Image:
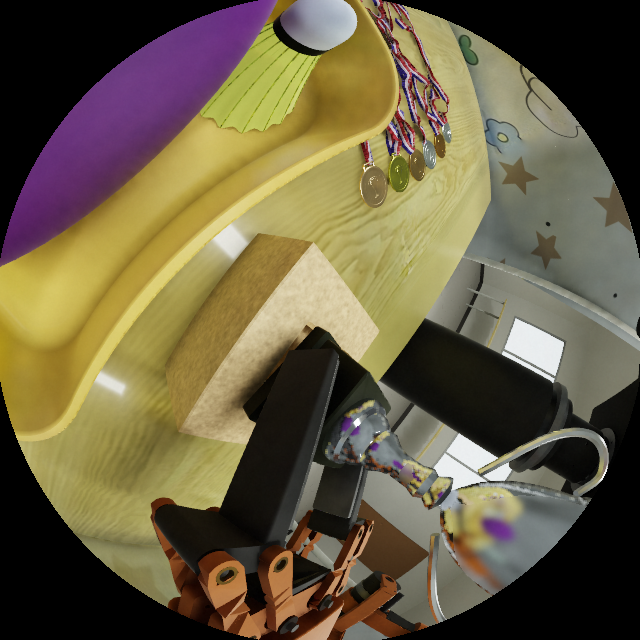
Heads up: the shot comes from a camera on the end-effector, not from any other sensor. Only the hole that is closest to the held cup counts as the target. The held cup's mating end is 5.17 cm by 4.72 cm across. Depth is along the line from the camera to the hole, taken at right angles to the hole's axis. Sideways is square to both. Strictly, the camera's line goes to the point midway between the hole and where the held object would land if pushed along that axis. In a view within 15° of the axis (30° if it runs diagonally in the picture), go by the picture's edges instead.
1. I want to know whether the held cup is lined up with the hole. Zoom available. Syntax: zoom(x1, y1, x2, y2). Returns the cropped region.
zoom(170, 240, 530, 600)
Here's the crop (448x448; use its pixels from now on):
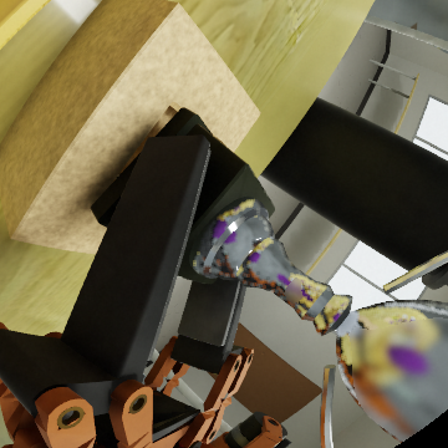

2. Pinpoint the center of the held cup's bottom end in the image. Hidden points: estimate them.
[168, 185]

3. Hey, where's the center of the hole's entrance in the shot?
[167, 176]

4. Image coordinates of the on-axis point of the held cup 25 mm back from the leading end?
[208, 220]

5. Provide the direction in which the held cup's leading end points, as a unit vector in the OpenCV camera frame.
[-0.60, -0.30, 0.74]

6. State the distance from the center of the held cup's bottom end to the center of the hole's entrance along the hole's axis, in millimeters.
4

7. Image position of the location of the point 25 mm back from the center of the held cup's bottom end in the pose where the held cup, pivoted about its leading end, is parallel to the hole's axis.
[209, 223]

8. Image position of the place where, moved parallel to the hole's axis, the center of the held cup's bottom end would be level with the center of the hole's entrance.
[163, 180]

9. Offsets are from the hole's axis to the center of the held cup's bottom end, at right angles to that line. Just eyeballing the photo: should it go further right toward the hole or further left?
It should go further right.

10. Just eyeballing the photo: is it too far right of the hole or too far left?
It's too far left.

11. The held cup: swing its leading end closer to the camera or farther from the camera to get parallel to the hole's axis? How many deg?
5° closer

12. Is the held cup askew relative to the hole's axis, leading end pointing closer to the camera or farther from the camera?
farther

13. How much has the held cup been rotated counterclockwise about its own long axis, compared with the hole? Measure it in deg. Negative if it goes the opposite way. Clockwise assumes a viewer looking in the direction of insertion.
-10

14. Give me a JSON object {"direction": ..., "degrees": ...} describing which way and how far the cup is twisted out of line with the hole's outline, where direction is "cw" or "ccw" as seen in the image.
{"direction": "cw", "degrees": 10}

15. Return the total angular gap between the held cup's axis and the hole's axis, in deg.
6
